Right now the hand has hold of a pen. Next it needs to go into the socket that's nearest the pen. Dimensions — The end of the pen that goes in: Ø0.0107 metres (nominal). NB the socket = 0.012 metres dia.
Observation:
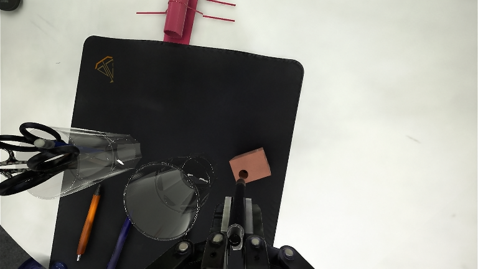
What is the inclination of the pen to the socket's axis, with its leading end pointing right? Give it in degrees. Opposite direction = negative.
-5
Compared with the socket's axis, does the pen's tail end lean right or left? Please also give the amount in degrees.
5 degrees right
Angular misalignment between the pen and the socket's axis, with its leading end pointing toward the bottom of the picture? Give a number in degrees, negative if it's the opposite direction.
-1
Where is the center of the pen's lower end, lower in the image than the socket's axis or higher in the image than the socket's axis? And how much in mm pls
4.1 mm lower
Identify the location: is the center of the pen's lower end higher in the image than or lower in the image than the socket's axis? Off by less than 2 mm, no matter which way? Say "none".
Lower
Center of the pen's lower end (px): x=241, y=179
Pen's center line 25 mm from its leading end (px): x=240, y=184
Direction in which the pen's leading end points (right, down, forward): [0.04, -0.02, 1.00]
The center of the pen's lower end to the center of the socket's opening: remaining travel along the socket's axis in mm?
Hard to tell when looking along the axis: roughly 0 to 23 mm. A look from the side would help.
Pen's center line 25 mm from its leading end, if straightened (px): x=238, y=184
